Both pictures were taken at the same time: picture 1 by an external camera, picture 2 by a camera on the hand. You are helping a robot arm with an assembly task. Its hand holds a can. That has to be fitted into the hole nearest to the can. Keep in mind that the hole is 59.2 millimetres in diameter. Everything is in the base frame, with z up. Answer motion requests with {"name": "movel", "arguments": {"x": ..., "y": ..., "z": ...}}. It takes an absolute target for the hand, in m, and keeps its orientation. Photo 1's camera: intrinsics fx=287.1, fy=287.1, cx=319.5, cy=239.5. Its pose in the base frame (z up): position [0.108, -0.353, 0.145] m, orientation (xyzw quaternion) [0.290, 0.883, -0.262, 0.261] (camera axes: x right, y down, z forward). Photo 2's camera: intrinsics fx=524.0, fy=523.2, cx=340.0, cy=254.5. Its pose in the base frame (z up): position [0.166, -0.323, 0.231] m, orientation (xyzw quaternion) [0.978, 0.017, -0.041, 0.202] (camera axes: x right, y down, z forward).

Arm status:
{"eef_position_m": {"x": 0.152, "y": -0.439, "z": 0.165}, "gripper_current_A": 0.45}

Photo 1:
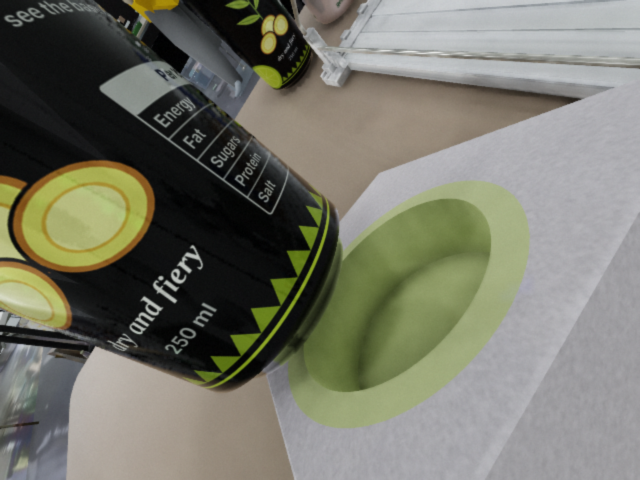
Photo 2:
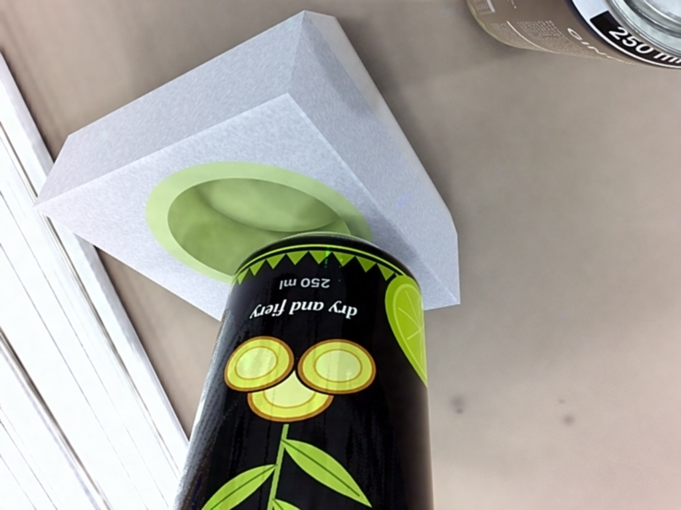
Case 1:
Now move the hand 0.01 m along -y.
{"name": "movel", "arguments": {"x": 0.152, "y": -0.449, "z": 0.165}}
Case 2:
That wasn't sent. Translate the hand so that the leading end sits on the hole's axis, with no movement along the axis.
{"name": "movel", "arguments": {"x": 0.129, "y": -0.437, "z": 0.167}}
